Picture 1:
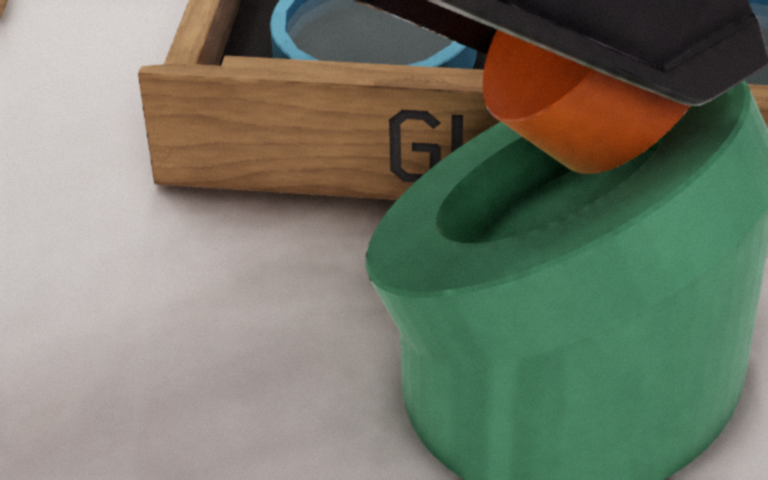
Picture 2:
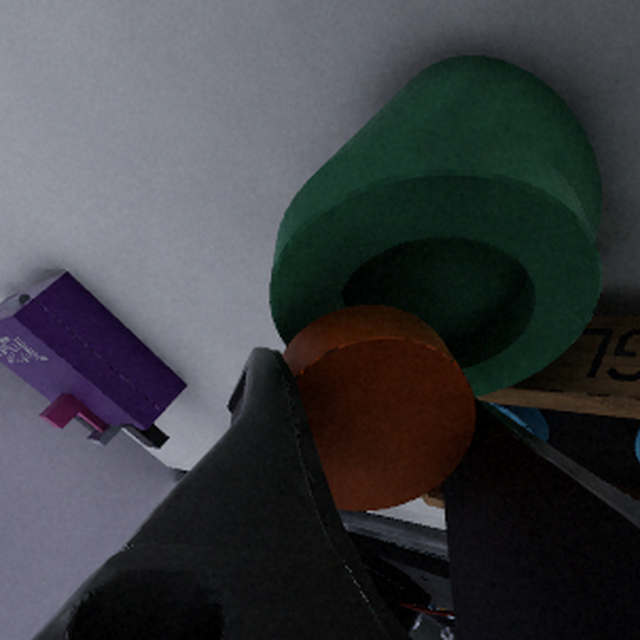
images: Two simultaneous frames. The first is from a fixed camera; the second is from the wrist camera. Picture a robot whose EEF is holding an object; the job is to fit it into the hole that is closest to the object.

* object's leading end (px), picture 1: [641, 67]
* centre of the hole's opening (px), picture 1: [549, 170]
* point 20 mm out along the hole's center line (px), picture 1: [491, 54]
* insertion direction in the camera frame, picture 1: [0.46, 0.82, 0.35]
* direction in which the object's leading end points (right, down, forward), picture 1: [0.77, 0.48, 0.42]
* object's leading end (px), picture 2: [365, 389]
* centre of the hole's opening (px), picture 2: [436, 314]
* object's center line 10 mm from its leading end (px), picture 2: [373, 416]
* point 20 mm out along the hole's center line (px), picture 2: [446, 401]
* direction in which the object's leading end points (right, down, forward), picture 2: [-0.23, -0.44, 0.87]
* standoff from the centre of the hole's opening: 8.6 mm
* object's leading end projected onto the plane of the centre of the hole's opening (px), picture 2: [365, 355]
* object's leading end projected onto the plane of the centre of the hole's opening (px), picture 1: [665, 117]
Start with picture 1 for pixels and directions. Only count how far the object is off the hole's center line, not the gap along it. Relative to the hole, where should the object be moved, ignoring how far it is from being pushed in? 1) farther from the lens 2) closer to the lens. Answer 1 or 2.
1
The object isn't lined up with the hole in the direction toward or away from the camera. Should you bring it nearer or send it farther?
Farther
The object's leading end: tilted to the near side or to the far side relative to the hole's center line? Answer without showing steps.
far side
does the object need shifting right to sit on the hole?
no
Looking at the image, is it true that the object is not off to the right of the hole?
No
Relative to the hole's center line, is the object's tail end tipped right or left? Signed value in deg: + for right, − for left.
-24.4
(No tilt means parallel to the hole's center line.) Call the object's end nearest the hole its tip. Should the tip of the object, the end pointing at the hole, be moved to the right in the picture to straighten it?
No
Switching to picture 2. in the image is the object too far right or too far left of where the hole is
too far left
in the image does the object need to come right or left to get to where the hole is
right
